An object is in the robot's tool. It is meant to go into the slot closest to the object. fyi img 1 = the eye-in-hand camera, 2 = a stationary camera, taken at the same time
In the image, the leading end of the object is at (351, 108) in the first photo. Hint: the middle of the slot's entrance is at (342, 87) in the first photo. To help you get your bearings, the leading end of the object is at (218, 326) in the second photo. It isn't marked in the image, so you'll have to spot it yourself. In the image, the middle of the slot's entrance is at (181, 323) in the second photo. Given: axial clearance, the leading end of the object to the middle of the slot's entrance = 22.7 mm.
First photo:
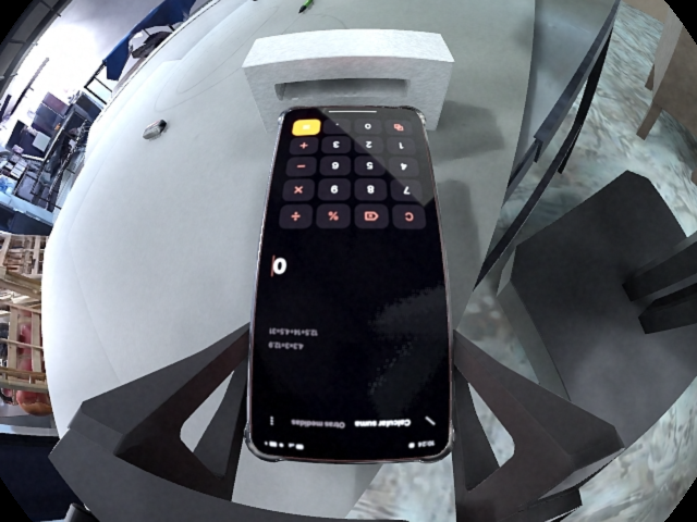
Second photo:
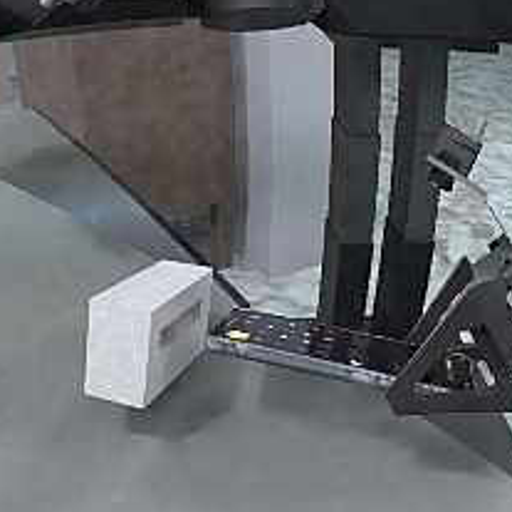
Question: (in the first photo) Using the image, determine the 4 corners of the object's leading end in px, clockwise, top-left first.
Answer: (289, 104), (414, 104), (411, 117), (292, 117)
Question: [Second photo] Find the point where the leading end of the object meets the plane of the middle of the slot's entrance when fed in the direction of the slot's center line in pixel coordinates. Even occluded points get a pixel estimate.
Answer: (184, 319)
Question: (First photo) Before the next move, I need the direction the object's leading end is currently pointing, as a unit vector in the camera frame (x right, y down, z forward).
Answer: [0.01, -0.95, 0.33]
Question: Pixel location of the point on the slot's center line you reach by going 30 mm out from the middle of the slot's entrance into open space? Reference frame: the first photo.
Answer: (341, 119)
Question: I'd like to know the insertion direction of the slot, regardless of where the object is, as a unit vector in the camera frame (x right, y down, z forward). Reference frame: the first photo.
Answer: [0.00, -0.94, 0.33]
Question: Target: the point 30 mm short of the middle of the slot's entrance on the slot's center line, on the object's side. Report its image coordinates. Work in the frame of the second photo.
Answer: (226, 333)
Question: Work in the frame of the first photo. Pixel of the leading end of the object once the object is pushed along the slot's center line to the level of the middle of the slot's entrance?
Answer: (351, 85)
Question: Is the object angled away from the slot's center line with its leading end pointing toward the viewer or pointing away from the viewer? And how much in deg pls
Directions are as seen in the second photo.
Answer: 0°
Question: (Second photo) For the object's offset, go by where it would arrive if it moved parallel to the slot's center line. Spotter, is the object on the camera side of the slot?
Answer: No
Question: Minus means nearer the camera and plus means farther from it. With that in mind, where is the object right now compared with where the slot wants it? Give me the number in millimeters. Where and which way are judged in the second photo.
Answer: +5 mm
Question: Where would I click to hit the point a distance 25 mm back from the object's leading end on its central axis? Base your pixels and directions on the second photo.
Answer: (256, 334)
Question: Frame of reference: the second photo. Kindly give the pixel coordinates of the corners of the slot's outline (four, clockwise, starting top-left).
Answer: (160, 330), (202, 297), (200, 318), (158, 354)
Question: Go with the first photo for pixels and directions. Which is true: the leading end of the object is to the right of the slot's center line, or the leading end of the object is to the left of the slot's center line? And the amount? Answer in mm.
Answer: 5 mm right
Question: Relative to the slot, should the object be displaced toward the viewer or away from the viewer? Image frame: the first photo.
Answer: Away from the viewer
